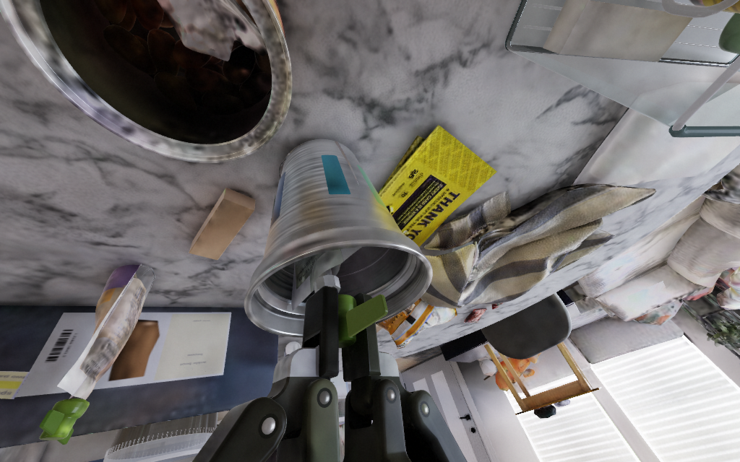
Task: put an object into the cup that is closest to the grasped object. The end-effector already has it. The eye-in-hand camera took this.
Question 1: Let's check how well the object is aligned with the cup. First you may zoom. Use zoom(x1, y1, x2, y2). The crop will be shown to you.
zoom(160, 90, 530, 460)
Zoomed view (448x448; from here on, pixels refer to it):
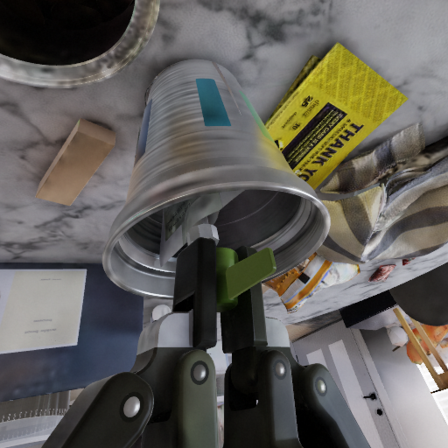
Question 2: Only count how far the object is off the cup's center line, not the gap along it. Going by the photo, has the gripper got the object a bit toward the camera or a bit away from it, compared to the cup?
A bit toward the camera, 6.2 mm.
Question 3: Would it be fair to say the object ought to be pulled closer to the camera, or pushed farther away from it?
pushed
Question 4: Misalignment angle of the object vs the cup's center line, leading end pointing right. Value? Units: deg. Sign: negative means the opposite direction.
3.5
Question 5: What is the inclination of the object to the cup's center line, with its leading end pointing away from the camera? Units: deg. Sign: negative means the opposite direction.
-2.1
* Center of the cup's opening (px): (226, 254)
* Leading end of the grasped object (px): (216, 254)
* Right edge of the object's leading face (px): (236, 251)
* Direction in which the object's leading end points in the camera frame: [-0.17, -0.76, 0.63]
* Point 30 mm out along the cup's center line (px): (239, 325)
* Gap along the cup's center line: 2.1 mm
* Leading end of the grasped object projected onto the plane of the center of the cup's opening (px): (215, 249)
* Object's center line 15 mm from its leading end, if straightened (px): (221, 288)
